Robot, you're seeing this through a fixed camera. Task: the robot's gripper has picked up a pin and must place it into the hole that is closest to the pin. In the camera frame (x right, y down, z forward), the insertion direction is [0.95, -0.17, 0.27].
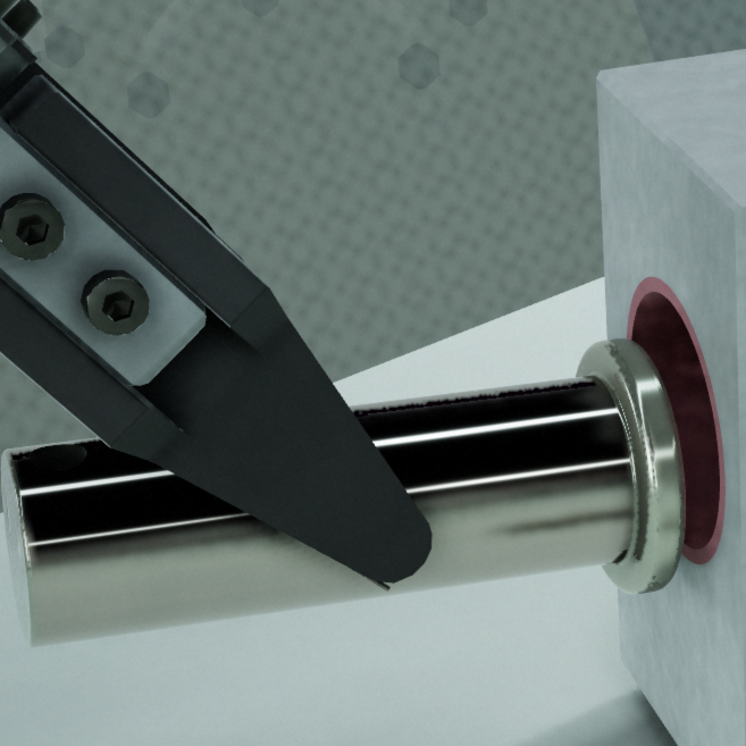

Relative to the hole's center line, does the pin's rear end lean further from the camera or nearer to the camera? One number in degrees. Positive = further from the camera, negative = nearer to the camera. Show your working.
If it were straight, the pin would be seen about 74° from end-on
It's seen about 72° from end-on
Its rear end leans 74 - 72 = 2° nearer to the camera, so its leading end points further from the camera
Answer: -2

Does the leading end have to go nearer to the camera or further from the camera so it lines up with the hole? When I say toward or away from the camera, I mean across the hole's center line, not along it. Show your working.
Leading end at [645, 463], hole at [673, 420]
Gap along the axis ≈ 3.3 mm
Pushed straight in, it lands at [675, 457]
Its miss has a component of 4.9 px further from the camera
Scale that way ≈ 2.79 px/mm
Offset = 4.9 / 2.79 = 1.8 mm
Answer: Nearer

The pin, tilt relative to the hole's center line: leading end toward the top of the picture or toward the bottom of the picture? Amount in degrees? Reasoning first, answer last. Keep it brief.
Leading end at [645, 463]
50 mm back along its center line: [166, 528]
If it were straight, that would be at [169, 553]
The difference has a component of 24.6 px toward the top of the picture
At about 10.12 px/mm, that's 24.6 / 10.12 = 2.4 mm
Its rear end leans asin(2.4 / 50) = 3° that way, so its leading end points toward the bottom of the picture
Answer: Down, 3°

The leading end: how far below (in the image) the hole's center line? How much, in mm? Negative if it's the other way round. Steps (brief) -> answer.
Leading end at [645, 463], hole at [673, 420]
Gap along the axis ≈ 3.3 mm
Pushed straight in, it lands at [675, 457]
Its miss has a component of 36.7 px toward the bottom of the picture
Scale that way ≈ 9.62 px/mm
Offset = 36.7 / 9.62 = 3.8 mm
Answer: 3.8
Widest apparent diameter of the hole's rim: 261 px
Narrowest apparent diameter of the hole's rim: 76 px
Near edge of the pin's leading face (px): [685, 457]
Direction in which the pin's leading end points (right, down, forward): [0.95, -0.12, 0.29]
